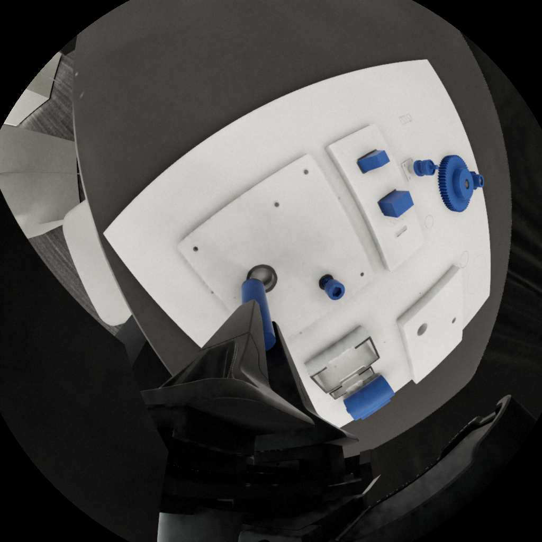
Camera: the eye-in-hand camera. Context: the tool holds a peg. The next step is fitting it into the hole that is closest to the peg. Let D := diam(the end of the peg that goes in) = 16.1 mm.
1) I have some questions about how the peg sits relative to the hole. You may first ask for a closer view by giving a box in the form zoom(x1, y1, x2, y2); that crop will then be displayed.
zoom(190, 240, 290, 340)
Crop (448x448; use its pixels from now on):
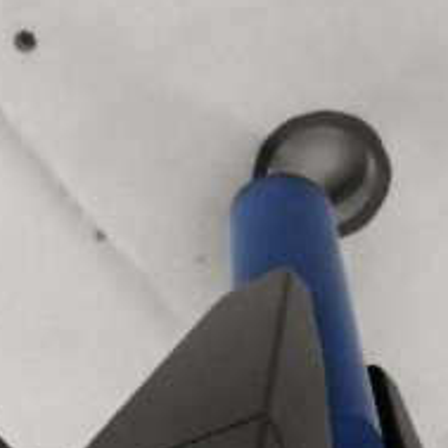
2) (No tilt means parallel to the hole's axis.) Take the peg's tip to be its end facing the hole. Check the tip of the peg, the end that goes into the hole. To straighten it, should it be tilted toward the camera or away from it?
Away from it
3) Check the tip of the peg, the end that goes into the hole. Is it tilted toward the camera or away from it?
Toward the camera
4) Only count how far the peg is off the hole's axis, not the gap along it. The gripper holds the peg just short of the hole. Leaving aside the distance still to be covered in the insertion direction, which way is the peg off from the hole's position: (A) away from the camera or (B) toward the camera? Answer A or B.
A
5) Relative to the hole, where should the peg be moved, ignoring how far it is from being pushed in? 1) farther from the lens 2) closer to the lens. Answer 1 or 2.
2
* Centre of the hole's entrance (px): (322, 178)
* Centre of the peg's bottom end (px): (280, 216)
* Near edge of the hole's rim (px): (310, 127)
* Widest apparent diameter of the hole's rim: 109 px
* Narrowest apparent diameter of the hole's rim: 101 px
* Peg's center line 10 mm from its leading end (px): (285, 254)
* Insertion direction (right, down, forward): [-0.14, -0.31, 0.94]
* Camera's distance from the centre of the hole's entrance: 14.8 cm
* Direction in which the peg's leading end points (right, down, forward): [-0.14, -0.46, 0.87]
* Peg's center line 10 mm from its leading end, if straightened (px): (284, 243)
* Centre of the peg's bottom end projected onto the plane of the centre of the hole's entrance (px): (277, 201)
